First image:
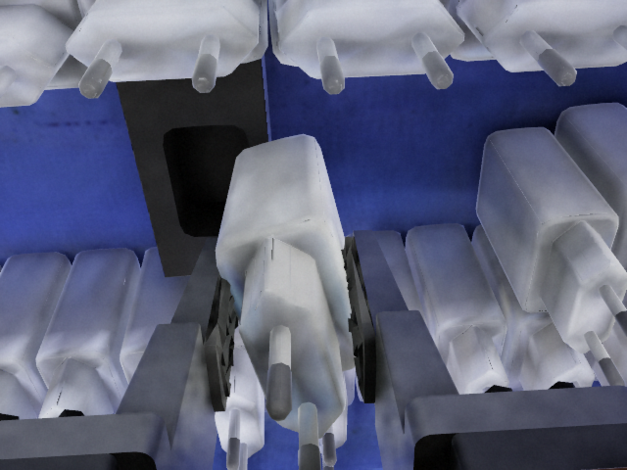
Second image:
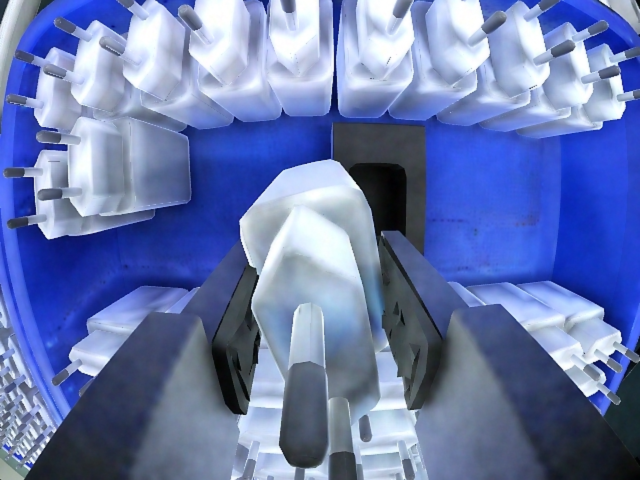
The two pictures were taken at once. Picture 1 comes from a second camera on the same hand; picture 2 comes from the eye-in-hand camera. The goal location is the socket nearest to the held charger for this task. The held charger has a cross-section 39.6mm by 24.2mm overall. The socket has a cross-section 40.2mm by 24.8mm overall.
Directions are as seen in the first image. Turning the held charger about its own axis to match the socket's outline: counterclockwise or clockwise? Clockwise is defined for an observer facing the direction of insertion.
Clockwise

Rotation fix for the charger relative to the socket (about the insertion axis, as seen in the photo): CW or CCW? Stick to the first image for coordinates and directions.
CW

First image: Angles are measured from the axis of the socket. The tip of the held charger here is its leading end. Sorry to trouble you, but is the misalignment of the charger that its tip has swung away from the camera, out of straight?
Yes

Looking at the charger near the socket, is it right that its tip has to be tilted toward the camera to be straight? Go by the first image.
Yes

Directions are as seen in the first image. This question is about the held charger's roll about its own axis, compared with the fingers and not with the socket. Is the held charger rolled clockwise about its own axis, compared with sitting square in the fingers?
No

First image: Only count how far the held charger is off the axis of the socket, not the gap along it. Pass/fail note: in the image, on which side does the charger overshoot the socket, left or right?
Right

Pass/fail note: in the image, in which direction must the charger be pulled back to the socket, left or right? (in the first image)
Left

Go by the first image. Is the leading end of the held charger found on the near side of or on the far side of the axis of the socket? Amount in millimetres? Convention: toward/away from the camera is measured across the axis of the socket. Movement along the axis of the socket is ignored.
3 mm to the near side

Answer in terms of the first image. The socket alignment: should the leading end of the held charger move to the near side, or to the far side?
Far side
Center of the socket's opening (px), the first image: (212, 184)
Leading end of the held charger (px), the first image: (292, 202)
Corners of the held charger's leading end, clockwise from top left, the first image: (231, 150), (315, 128), (347, 249), (271, 268)
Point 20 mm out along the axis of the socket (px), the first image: (207, 223)
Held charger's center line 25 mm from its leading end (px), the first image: (292, 243)
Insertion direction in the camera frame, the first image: [-0.07, -0.62, 0.78]
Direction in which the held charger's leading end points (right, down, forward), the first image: [-0.04, -0.47, 0.88]
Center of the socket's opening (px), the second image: (377, 211)
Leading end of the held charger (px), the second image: (319, 216)
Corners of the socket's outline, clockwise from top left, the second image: (347, 162), (406, 163), (404, 257), (347, 258)
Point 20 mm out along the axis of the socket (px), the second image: (388, 216)
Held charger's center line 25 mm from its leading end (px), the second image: (320, 240)
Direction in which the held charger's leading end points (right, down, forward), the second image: [-0.01, -0.36, 0.93]
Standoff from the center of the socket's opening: 13 mm
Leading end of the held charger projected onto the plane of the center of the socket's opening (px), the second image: (319, 212)
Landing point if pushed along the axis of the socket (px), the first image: (290, 178)
